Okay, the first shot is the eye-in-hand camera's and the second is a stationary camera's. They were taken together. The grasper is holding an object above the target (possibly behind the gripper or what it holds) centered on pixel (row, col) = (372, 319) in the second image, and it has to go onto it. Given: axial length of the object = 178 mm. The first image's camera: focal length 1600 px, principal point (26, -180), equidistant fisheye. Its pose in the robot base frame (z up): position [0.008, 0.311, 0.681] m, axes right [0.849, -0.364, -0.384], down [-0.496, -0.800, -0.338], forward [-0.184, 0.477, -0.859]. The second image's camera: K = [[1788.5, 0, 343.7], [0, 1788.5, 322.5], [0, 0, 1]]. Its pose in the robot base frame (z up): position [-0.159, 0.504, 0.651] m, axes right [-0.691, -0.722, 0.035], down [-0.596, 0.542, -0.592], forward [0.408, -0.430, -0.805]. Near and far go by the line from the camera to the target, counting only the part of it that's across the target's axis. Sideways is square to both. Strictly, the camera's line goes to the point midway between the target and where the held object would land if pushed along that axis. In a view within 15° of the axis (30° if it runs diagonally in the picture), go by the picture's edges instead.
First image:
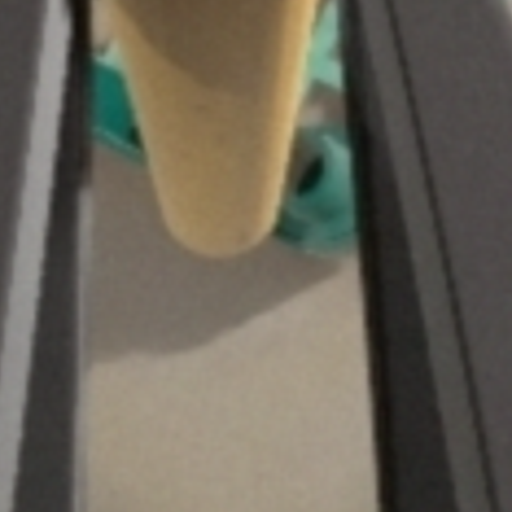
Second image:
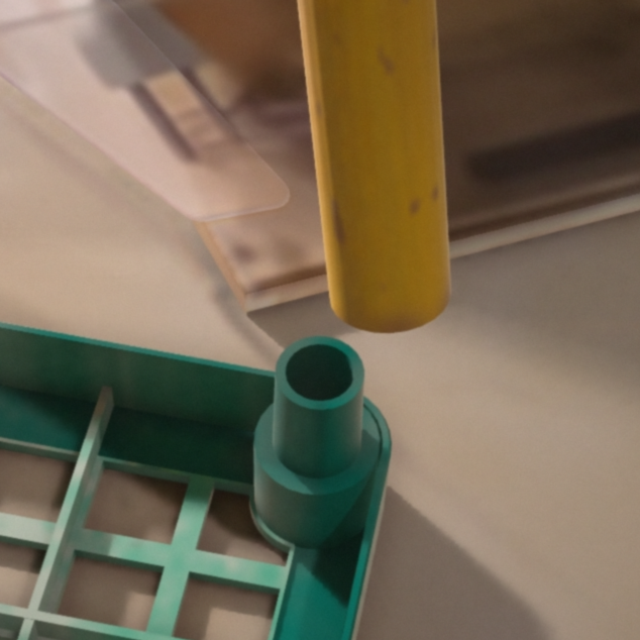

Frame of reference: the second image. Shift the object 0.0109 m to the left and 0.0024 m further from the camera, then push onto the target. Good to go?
Not yet. Tilt the object's rear end 7° to the right and 14° nearer to the camera, pivoting on its leading end. Then make that move, and push it straight on.
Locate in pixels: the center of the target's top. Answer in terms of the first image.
(292, 166)
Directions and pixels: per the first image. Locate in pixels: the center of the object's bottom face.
(219, 199)
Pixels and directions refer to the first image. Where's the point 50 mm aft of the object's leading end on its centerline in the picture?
(217, 143)
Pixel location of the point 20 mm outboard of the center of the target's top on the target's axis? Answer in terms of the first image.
(266, 150)
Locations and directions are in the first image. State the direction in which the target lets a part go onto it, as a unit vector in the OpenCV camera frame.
[0.38, 0.34, 0.86]
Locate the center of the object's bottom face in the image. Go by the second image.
(390, 294)
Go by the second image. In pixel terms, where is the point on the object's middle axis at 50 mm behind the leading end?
(368, 22)
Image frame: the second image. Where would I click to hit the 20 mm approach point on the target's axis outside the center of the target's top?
(322, 303)
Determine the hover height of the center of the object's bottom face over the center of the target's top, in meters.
0.0268 m
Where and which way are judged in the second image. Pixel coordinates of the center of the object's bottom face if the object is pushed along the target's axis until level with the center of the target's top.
(381, 387)
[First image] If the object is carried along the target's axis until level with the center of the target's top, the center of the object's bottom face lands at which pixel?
(259, 217)
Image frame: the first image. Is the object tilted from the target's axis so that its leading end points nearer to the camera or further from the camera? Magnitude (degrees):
further, 13°
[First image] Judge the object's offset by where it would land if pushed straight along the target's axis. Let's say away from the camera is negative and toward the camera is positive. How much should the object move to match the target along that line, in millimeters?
+1.1 mm
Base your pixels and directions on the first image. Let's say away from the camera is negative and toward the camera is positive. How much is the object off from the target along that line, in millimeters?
-1.1 mm
